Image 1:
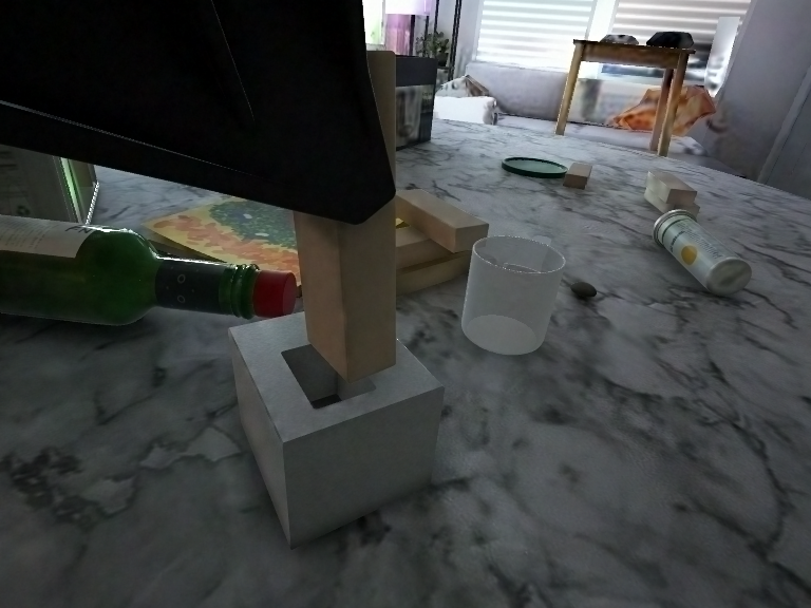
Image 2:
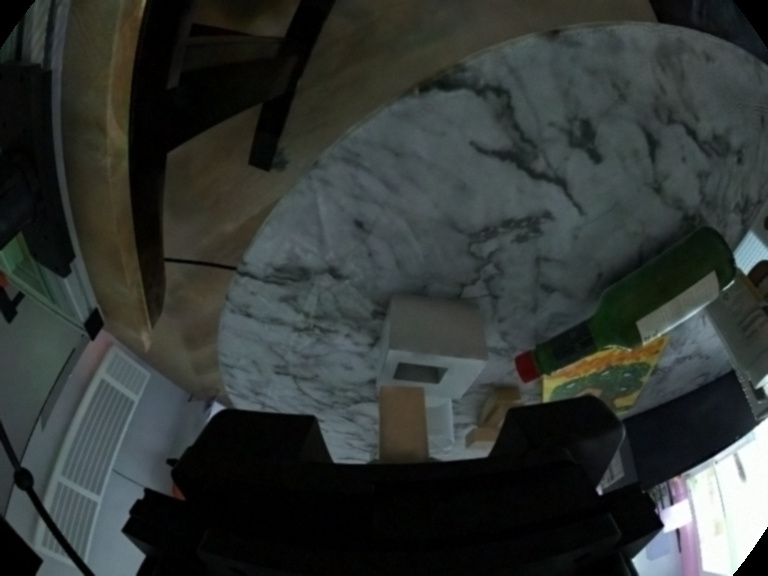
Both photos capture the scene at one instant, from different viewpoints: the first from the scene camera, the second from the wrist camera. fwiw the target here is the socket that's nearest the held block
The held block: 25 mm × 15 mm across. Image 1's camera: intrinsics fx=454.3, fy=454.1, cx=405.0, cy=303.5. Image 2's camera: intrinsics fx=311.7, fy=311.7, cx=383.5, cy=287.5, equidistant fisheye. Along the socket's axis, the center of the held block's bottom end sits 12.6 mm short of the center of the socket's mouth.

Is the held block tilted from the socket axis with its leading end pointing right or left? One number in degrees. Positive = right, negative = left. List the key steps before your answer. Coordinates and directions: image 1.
Leading end at (350, 353)
30 mm back along its center line: (344, 255)
If it were straight, that would be at (352, 256)
The difference has a component of 7.7 px left
At about 4.02 px/mm, that's 7.7 / 4.02 = 1.9 mm
Its tail end leans asin(1.9 / 30) = 4° that way, so its leading end points right
Final answer: +4
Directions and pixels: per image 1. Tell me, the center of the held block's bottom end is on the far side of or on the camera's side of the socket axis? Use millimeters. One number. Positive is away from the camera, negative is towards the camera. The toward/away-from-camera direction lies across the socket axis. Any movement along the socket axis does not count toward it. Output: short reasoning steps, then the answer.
Image 1: leading end at (350, 353), socket at (326, 369)
Image 2: leading end at (401, 392), socket at (419, 373)
Let g be the gap along the axis, d the offset away from image 1's camera, and s the offset to the right in image 1
s ≈ 6.9 mm
In image 1 it looks 4.4 mm out along the axis: 0.78 g + 0.62 d - 0.02 s = 4.4
In image 2 it looks -11.0 mm across the axis (right is positive): 0.78 d - 0.62 s = -11.0
Solving: g = 12.7 mm, d = -8.6 mm
Final answer: -8.6
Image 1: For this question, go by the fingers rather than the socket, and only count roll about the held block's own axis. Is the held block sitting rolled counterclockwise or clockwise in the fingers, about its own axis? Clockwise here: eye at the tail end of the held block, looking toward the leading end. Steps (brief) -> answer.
Across its leading end, its midline runs from (326, 362) to (372, 344)
Square in the fingers, that would run from (328, 363) to (370, 343)
So it's rolled about 7° clockwise
Final answer: clockwise
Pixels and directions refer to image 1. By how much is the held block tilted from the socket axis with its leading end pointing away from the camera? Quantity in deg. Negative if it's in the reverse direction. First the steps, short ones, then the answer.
If it were straight, the held block would be seen about 54° from end-on
It's seen about 55° from end-on
Its tail end leans 55 - 54 = 1° away from the camera, so its leading end points towards the camera
Final answer: -1
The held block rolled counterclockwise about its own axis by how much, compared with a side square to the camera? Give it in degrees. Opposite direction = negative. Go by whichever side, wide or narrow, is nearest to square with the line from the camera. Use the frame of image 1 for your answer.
+28
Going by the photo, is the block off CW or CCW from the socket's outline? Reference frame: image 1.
It's off 5° CCW.
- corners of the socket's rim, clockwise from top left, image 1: (280, 351), (337, 337), (377, 389), (314, 410)
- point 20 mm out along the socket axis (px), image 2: (419, 403)
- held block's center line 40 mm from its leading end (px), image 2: (402, 456)
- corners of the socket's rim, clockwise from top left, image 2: (398, 362), (448, 367), (438, 384), (392, 378)
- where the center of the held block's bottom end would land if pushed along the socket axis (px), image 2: (401, 374)
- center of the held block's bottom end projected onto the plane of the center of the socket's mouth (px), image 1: (349, 387)
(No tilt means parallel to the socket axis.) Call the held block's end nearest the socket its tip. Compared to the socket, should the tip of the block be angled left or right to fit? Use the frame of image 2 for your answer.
Right.
